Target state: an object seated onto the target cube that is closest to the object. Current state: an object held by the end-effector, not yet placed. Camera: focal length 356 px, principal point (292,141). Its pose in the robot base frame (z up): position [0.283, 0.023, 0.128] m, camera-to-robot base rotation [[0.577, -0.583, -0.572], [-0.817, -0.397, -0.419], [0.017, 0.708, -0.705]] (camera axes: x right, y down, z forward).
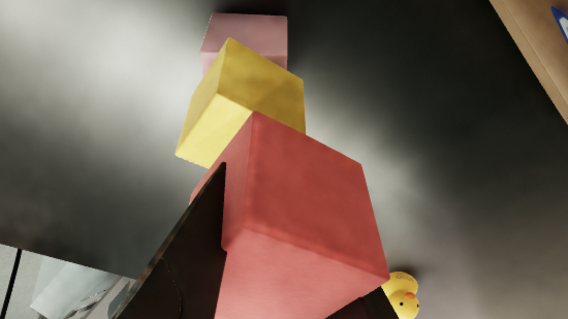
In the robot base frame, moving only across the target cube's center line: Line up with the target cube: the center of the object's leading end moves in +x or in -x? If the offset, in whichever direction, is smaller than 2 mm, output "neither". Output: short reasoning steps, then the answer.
Move right ≈ -12.0 mm, along [0.47, -0.88, 0.00]
Move away from the camera ≈ 12.8 mm, along [-0.88, -0.47, 0.00]
x: -12.0 × 0.47 + 12.8 × -0.88 = -16.9 mm
=> -x
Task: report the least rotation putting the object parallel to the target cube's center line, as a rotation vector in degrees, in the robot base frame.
[2, -4, 0]
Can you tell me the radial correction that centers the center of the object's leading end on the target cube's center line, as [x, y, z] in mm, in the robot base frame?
[-17.0, 4.6, 0.0]
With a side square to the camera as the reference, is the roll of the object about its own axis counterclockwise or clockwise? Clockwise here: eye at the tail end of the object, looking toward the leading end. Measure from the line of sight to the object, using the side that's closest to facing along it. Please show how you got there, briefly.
Across its leading end, its midline runs from (219,152) to (323,199)
Square to the camera, that would run from (212,176) to (336,177)
So it's rolled about 32° clockwise
=> clockwise
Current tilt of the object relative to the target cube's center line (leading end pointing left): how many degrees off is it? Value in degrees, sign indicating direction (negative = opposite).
0
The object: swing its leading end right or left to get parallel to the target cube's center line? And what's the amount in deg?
0°
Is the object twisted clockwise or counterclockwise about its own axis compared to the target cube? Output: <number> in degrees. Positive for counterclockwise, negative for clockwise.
1
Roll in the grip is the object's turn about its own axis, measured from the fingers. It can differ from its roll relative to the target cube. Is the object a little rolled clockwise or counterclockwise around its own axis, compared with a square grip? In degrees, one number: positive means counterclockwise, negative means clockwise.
0
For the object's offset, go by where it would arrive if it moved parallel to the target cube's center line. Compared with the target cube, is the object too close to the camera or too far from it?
Too close
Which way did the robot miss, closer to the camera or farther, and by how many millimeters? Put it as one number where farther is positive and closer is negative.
-12.8 mm
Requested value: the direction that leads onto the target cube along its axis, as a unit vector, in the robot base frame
[0.00, 0.00, -1.00]
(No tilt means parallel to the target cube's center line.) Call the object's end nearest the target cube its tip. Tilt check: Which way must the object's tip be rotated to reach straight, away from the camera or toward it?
The tip must be rotated 5° toward the camera.
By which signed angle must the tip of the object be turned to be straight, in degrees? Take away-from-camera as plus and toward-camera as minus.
-5°
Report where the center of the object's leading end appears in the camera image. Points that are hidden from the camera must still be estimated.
(275,177)
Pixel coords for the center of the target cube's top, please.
(239,147)
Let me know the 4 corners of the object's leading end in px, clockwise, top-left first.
(253,105), (363,163), (290,229), (191,190)
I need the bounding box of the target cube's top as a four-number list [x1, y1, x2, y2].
[172, 92, 308, 189]
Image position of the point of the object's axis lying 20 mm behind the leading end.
(274,236)
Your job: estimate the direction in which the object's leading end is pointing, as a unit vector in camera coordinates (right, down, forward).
[-0.03, -0.65, 0.76]
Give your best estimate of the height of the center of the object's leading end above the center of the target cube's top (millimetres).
22.9
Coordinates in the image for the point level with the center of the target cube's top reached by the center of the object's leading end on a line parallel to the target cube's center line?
(276,123)
